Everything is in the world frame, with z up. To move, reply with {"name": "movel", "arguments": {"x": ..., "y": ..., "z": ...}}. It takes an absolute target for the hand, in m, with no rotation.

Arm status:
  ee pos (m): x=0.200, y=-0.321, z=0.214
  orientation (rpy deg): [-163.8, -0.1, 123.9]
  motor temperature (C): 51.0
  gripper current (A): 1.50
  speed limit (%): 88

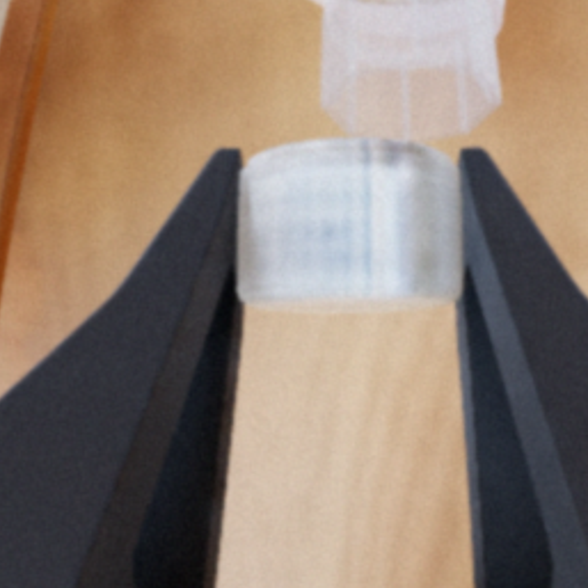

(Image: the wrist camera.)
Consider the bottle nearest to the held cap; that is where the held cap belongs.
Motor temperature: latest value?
51.0 C
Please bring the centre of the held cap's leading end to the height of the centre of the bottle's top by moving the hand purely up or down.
{"name": "movel", "arguments": {"x": 0.200, "y": -0.321, "z": 0.207}}
